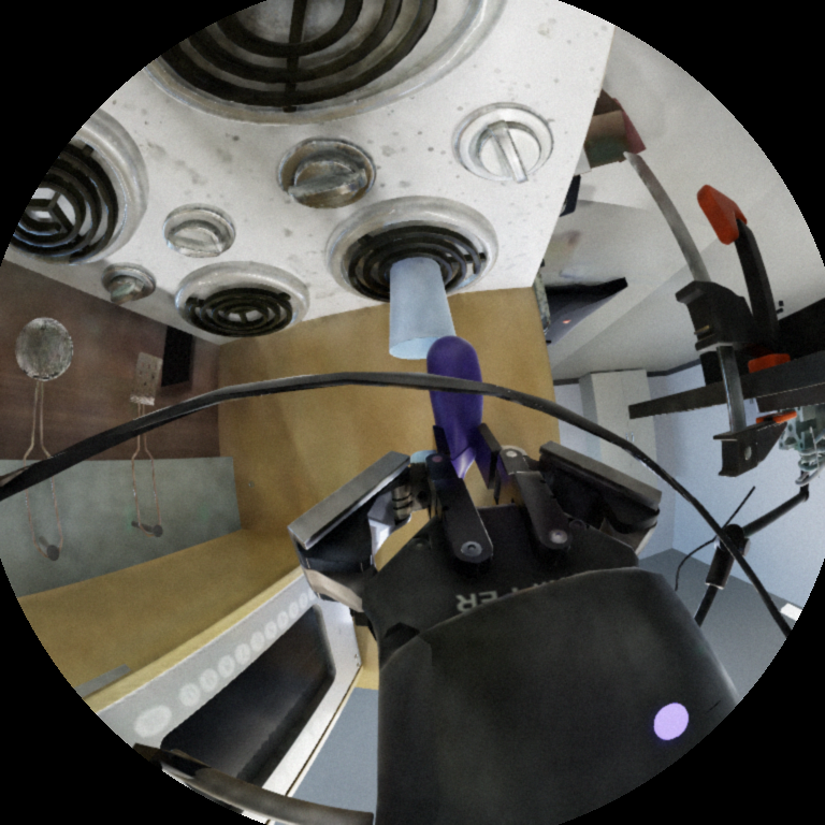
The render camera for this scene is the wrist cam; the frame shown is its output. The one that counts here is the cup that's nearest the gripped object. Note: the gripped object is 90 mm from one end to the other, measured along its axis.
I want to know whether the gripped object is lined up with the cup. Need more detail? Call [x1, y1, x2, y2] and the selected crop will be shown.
[330, 230, 600, 500]
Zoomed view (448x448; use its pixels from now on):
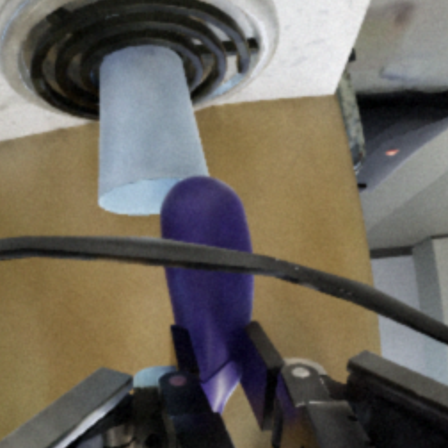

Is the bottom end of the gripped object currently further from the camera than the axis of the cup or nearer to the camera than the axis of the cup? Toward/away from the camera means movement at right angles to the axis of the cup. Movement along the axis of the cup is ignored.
nearer

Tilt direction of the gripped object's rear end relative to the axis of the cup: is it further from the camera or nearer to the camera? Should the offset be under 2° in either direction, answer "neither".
further

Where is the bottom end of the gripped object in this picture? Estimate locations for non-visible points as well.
(196, 176)

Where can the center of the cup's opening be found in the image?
(155, 198)

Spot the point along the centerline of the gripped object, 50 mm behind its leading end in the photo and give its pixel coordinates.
(212, 317)

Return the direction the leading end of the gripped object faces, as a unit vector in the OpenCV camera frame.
[-0.10, -0.99, 0.02]

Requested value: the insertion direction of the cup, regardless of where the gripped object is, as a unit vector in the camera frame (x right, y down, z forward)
[-0.09, -0.99, 0.10]

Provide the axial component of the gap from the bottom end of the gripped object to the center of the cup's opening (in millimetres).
4.5 mm

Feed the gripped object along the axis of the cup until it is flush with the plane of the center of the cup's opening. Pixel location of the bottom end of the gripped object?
(195, 165)

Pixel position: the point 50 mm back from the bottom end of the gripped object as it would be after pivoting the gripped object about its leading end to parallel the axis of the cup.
(213, 317)
